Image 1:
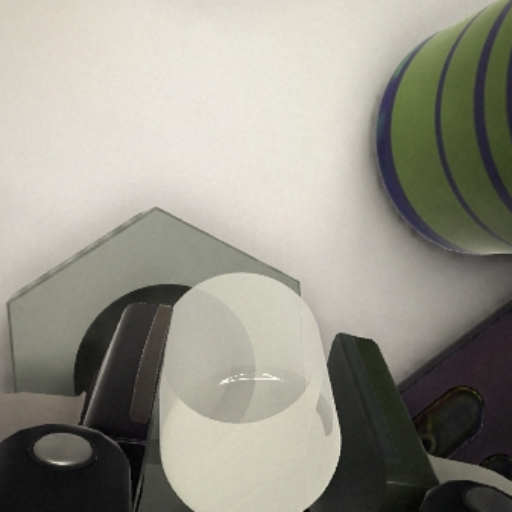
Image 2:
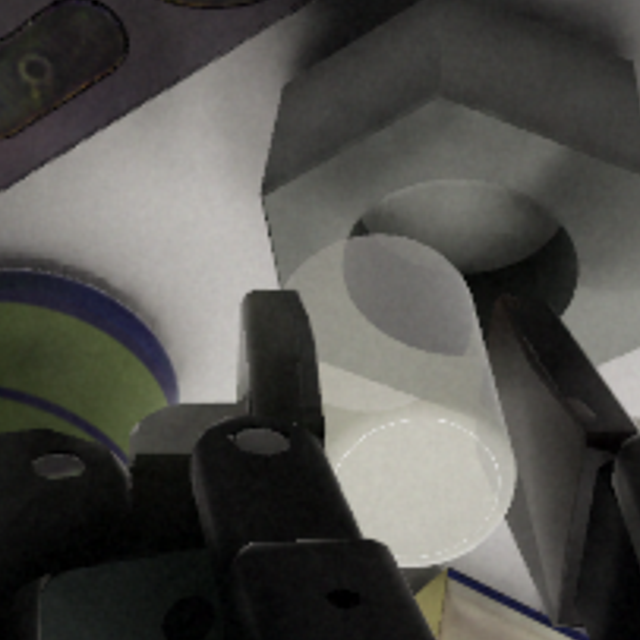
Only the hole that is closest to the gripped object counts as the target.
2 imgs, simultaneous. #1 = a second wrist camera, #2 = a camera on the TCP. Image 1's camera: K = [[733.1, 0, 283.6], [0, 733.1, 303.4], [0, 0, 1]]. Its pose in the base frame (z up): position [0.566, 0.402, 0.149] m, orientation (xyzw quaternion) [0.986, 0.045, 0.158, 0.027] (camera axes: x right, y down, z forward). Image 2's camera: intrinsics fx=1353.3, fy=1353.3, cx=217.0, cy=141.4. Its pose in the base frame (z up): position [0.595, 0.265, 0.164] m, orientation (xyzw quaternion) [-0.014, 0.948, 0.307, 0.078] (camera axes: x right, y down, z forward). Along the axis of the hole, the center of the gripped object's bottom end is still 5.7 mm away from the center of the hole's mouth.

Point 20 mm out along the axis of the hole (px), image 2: [456, 380]
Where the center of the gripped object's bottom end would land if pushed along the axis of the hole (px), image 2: [375, 296]
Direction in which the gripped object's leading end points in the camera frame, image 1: [-0.10, -0.28, 0.95]
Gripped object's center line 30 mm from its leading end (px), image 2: [409, 460]
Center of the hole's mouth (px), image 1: [168, 375]
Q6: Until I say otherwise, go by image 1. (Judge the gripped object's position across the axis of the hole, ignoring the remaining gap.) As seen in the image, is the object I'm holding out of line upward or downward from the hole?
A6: upward
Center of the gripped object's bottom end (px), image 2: [373, 325]
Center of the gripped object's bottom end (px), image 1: [240, 350]
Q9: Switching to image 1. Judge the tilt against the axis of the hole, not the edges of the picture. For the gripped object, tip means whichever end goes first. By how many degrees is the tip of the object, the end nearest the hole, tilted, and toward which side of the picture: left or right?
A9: 12° to the right
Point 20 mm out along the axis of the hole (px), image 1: [190, 397]
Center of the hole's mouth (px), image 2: [458, 271]
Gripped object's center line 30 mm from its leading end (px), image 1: [250, 431]
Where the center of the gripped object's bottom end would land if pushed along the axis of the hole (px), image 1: [232, 346]
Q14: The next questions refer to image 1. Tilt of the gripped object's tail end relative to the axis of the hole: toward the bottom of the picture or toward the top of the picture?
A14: Down
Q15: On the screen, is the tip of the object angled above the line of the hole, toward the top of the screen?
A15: Yes
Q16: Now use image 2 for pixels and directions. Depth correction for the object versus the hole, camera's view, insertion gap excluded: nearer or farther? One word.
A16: nearer
